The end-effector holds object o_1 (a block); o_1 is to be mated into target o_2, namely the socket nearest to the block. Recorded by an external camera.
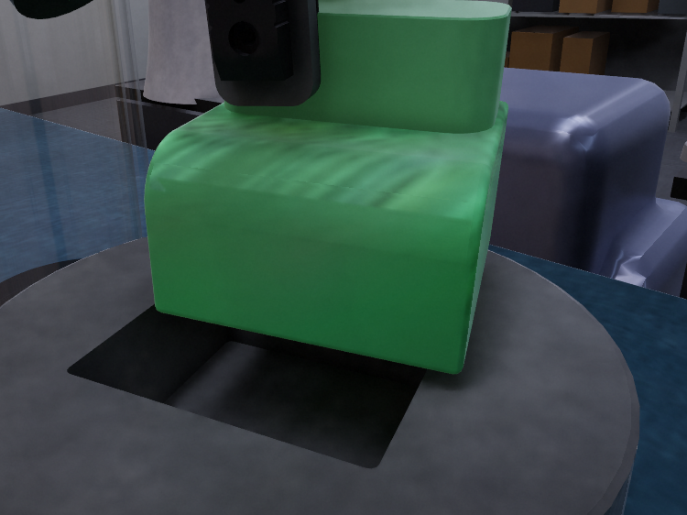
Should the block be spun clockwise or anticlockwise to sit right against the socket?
clockwise
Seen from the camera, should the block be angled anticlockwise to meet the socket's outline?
No
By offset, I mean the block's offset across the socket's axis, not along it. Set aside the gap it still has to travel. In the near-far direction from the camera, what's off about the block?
It's too far from the camera.
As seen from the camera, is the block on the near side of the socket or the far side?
far
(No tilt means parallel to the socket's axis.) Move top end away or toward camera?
away
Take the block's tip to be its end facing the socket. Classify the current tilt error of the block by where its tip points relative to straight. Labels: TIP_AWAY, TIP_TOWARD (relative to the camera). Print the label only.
TIP_AWAY
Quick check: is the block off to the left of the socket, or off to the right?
It's off to the right.
